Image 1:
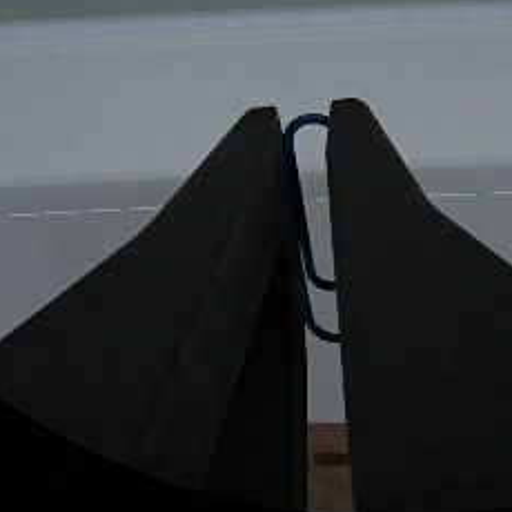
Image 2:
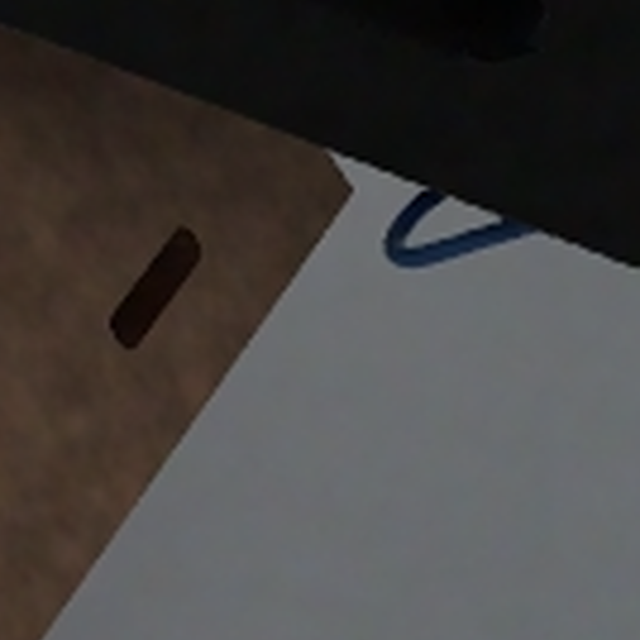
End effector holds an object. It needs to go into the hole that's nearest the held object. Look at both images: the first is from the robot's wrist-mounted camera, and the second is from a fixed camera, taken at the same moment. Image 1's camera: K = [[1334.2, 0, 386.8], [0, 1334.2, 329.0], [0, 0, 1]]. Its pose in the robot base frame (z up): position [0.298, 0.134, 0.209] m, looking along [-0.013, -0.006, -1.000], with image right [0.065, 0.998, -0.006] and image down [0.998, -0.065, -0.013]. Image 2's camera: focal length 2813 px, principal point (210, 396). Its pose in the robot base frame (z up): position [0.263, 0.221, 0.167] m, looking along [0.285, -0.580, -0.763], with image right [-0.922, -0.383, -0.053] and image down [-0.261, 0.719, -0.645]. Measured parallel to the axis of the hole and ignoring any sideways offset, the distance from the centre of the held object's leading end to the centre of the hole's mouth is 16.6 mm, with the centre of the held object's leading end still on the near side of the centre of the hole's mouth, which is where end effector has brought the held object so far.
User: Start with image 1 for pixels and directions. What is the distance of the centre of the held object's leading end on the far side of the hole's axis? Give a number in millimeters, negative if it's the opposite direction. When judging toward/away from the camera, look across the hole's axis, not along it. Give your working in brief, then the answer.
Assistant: Image 1: leading end at (342, 342), hole at (351, 459)
Image 2: leading end at (390, 233), hole at (156, 287)
Let g be the gap along the axis, d the offset away from image 1's camera, and s the offset to the right in image 1
s ≈ -0.5 mm
In image 1 it looks 12.9 mm out along the axis: 0.76 g + 0.64 d = 12.9
In image 2 it looks 0.0 mm across the axis (down is positive): 0.8 d + 0.61 s = 0.0
Solving: g = 16.7 mm, d = 0.4 mm
So: 0.4

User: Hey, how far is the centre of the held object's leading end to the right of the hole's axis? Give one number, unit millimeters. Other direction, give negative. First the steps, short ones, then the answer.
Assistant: Leading end at (342, 342), hole at (351, 459)
Gap along the axis ≈ 16.6 mm
Pushed straight in, it lands at (347, 457)
Its miss has a component of 4.1 px to the left
Scale that way ≈ 8.52 px/mm
Offset = 4.1 / 8.52 = 0.5 mm
So: -0.5

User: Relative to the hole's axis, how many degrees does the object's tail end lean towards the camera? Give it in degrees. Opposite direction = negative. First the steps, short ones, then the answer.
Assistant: Leading end at (342, 342)
20 mm back along its center line: (316, 184)
If it were straight, that would be at (334, 182)
The difference has a component of 1.2 px nearer to the camera
At about 4.67 px/mm, that's 1.2 / 4.67 = 0.3 mm
Its tail end leans asin(0.3 / 20) = 1° that way, so its leading end points further from the camera
So: 1

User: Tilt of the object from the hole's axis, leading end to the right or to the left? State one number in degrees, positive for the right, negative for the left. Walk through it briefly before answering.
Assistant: Leading end at (342, 342)
20 mm back along its center line: (316, 184)
If it were straight, that would be at (334, 182)
The difference has a component of 18.5 px to the left
At about 9.82 px/mm, that's 18.5 / 9.82 = 1.9 mm
Its tail end leans asin(1.9 / 20) = 5° that way, so its leading end points to the right
So: 5

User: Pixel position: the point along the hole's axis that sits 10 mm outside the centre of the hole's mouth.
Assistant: (348, 391)

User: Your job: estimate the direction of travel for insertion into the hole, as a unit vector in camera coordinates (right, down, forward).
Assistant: [0.02, 0.82, 0.57]

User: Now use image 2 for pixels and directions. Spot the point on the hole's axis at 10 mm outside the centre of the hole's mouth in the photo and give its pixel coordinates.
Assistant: (288, 256)

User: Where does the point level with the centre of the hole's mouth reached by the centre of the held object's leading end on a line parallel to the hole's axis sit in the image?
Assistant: (164, 285)

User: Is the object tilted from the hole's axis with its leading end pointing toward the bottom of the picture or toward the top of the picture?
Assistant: Down
